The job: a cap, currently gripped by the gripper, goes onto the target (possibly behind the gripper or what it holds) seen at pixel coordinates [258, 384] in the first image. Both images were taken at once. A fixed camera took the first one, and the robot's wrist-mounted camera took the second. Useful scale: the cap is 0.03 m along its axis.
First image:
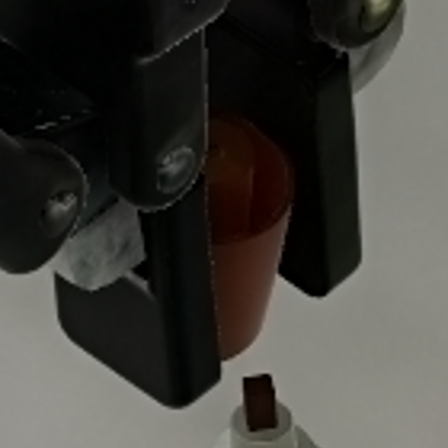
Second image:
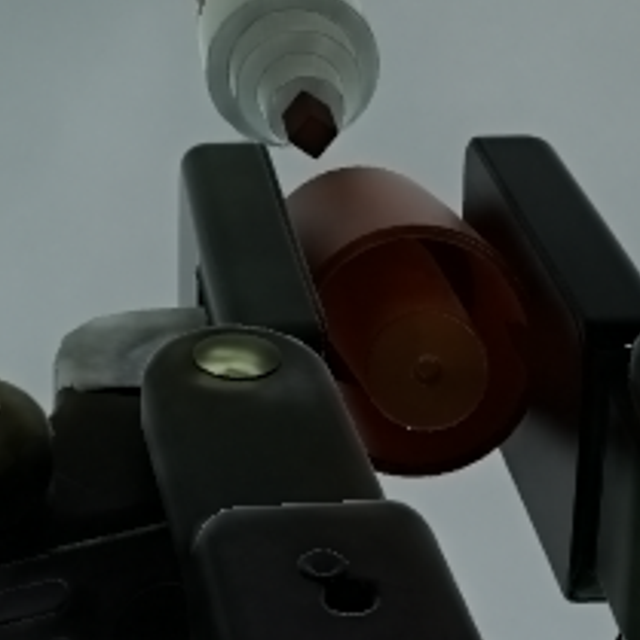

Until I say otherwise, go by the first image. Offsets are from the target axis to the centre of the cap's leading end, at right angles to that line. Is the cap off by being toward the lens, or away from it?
Away from the lens, 3.7 mm.
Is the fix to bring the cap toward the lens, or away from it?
Toward the lens, 3.7 mm.
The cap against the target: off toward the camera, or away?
away
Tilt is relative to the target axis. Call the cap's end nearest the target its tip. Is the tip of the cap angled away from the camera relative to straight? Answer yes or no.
yes
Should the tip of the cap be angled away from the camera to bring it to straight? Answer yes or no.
no
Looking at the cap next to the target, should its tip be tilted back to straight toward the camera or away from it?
Its tip should be tilted back toward the camera.
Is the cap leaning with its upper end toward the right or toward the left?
Its upper end is leaning toward the right.
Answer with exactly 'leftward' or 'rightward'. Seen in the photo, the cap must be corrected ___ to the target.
rightward
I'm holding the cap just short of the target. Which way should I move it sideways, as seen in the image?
Right.
